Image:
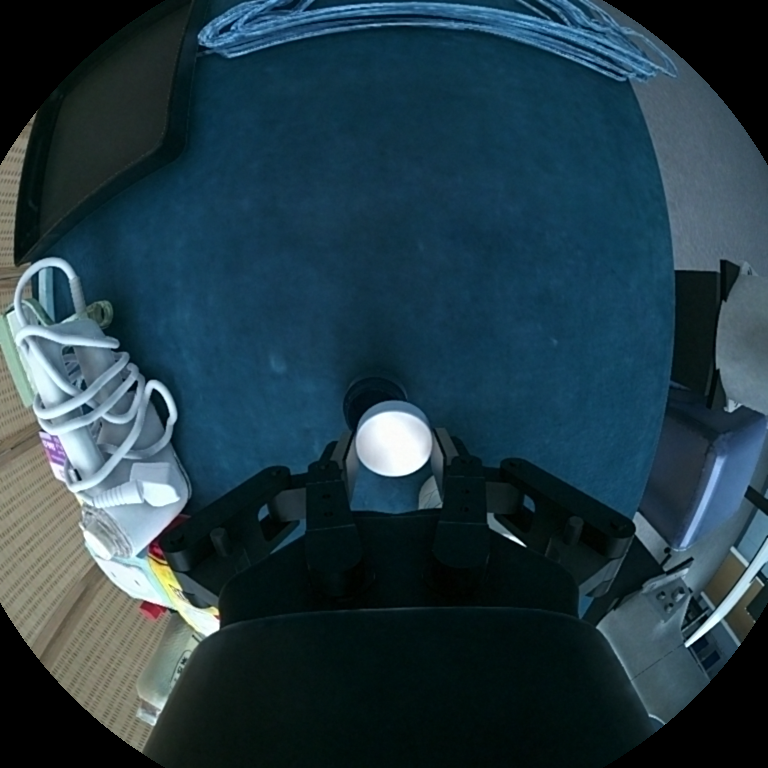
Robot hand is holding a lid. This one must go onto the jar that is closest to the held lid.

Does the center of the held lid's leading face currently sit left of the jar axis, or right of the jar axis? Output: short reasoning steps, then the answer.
Leading end at (393, 434), jar at (374, 415)
Gap along the axis ≈ 19.6 mm
Pushed straight on, it lands at (393, 419)
Its miss has a component of 19.3 px right
Scale that way ≈ 1.67 px/mm
Offset = 19.3 / 1.67 = 11.6 mm
Answer: right
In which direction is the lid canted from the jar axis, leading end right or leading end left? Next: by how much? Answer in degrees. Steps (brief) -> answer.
Leading end at (393, 434)
10 mm back along its center line: (394, 443)
If it were straight, that would be at (394, 442)
The difference has a component of 0.2 px right
At about 1.95 px/mm, that's 0.2 / 1.95 = 0.1 mm
Its tail end leans asin(0.1 / 10) = 1° that way, so its leading end points left
Answer: left, 1°
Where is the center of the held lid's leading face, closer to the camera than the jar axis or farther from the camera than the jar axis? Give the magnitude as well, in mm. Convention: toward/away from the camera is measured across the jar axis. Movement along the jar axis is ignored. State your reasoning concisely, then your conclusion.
Leading end at (393, 434), jar at (374, 415)
Gap along the axis ≈ 19.6 mm
Pushed straight on, it lands at (393, 419)
Its miss has a component of 3.0 px farther from the camera
Scale that way ≈ 1.53 px/mm
Offset = 3.0 / 1.53 = 2.0 mm
Answer: farther, 2.0 mm
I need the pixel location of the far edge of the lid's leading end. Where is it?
(391, 464)
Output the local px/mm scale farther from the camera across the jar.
1.5
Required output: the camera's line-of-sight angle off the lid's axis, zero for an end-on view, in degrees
30°
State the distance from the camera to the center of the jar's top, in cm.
18.3 cm
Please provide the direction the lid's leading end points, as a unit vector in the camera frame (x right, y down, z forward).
[0.01, -0.35, 0.94]
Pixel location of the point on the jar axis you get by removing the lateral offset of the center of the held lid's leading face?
(372, 429)
